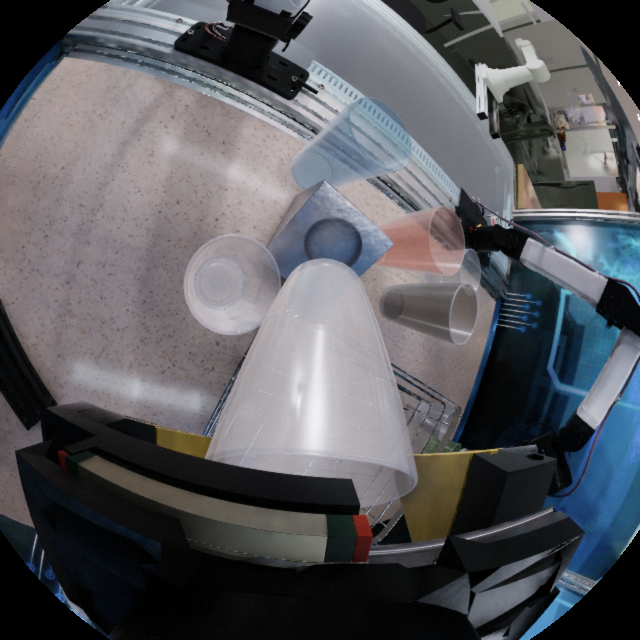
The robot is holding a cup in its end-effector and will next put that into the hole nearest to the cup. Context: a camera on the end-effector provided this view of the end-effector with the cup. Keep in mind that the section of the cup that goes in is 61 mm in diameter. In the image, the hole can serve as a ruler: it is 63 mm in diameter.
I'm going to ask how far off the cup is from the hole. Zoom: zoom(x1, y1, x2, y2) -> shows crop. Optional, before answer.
zoom(150, 190, 490, 530)
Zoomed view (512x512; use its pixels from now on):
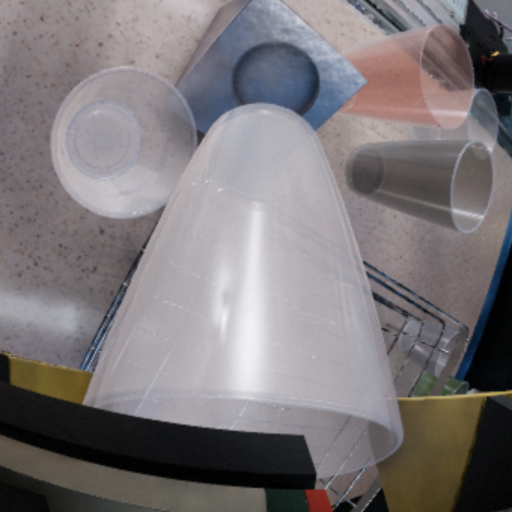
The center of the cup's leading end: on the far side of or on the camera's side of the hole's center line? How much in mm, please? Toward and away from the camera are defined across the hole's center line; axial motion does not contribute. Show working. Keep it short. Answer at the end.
Leading end at x=261, y=155, hole at x=275, y=84
Gap along the axis ≈ 95.2 mm
Pushed straight in, it lands at x=265, y=91
Its miss has a component of 6.8 px away from the camera
Scale that way ≈ 1.32 px/mm
Offset = 6.8 / 1.32 = 5.2 mm
=> Far side, 5.2 mm
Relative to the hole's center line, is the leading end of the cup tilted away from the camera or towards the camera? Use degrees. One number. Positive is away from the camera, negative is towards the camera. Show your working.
If it were straight, the cup would be seen about 29° from end-on
It's seen about 33° from end-on
Its tail end leans 33 - 29 = 4° away from the camera, so its leading end points towards the camera
=> -4
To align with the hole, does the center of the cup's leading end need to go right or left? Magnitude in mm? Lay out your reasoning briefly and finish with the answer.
Leading end at x=261, y=155, hole at x=275, y=84
Gap along the axis ≈ 95.2 mm
Pushed straight in, it lands at x=265, y=91
Its miss has a component of 10.1 px left
Scale that way ≈ 1.41 px/mm
Offset = 10.1 / 1.41 = 7.2 mm
=> Right, 7.2 mm
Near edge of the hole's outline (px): x=276, y=41
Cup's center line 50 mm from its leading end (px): x=256, y=223
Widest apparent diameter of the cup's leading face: 117 px
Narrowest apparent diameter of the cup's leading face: 98 px
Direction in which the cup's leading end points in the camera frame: [0.05, -0.62, 0.78]
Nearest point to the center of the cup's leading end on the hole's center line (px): x=276, y=146
